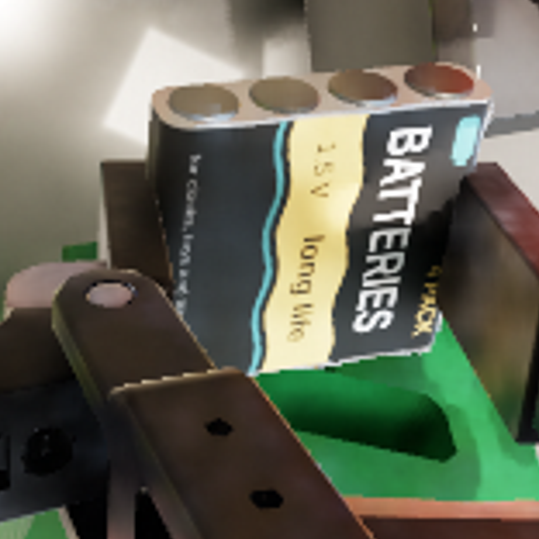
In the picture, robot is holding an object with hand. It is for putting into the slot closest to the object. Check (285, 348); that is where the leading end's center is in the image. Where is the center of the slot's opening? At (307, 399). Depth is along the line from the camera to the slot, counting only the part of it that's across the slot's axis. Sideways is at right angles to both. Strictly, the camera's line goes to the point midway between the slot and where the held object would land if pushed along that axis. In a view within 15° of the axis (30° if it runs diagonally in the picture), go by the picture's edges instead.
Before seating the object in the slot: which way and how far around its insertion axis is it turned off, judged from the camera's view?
counterclockwise 13°
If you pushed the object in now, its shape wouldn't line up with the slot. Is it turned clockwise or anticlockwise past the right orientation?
It's turned anticlockwise past it.
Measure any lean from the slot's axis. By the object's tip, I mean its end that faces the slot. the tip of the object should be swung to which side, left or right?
left
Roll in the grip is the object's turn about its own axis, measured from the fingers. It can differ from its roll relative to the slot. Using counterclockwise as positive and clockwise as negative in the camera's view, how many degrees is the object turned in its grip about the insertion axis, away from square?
+13°
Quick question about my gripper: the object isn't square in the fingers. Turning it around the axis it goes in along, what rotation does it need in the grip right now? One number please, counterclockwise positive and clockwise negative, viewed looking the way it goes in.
-13°
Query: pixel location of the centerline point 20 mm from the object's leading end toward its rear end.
(302, 236)
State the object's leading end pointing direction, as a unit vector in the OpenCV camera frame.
[-0.03, 0.86, 0.51]
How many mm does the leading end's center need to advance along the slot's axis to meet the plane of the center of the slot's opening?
7.3 mm
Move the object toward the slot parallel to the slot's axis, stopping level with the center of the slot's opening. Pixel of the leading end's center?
(267, 380)
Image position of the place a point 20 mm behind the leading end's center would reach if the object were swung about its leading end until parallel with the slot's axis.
(341, 249)
